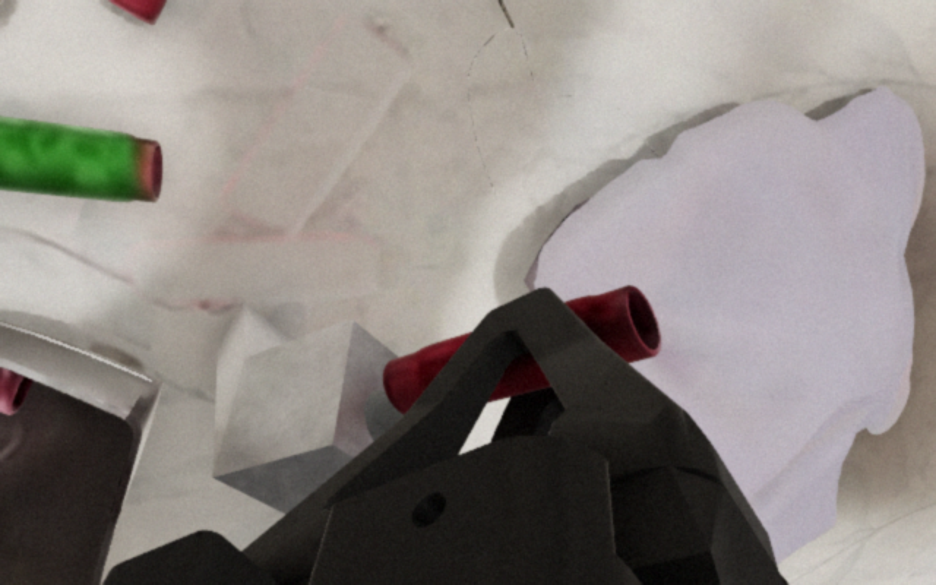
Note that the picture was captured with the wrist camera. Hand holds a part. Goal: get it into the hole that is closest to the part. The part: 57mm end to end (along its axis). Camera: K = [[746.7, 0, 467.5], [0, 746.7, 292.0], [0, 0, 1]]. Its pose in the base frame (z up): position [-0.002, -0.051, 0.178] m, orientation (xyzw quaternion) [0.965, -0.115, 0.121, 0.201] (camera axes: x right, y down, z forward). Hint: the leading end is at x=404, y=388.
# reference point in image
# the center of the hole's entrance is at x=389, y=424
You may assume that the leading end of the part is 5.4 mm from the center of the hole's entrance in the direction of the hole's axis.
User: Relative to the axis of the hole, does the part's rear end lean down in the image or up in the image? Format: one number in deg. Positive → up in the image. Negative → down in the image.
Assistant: -1
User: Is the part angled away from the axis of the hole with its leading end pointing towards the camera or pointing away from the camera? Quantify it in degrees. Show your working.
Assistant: Leading end at x=404, y=388
50 mm back along its center line: x=608, y=330
If it were straight, that would be at x=615, y=324
The difference has a component of 7.7 px towards the camera
At about 1.56 px/mm, that's 7.7 / 1.56 = 4.9 mm
Its rear end leans asin(4.9 / 50) = 6° that way, so its leading end points away from the camera
Final answer: Away, 6°
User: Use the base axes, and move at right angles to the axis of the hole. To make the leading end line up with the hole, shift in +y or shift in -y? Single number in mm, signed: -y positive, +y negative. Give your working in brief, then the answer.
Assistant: Move down in the image ≈ 6.6 mm, along [-0.02, -0.85, 0.53]
Move away from the camera ≈ -1.6 mm, along [0.61, -0.43, -0.67]
y: 6.6 × -0.85 + -1.6 × -0.43 = -4.9 mm
Final answer: 4.9
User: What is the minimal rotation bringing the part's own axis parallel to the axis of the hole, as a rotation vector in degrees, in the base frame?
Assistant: [0, 5, -2]
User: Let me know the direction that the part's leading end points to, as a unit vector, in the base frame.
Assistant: [-0.73, -0.33, -0.59]
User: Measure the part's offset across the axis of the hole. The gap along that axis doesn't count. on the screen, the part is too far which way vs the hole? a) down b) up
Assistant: b
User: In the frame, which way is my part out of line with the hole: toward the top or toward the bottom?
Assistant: top
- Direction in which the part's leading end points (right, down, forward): [-0.80, 0.28, 0.53]
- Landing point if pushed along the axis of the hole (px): x=385, y=394
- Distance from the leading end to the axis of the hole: 6.8 mm
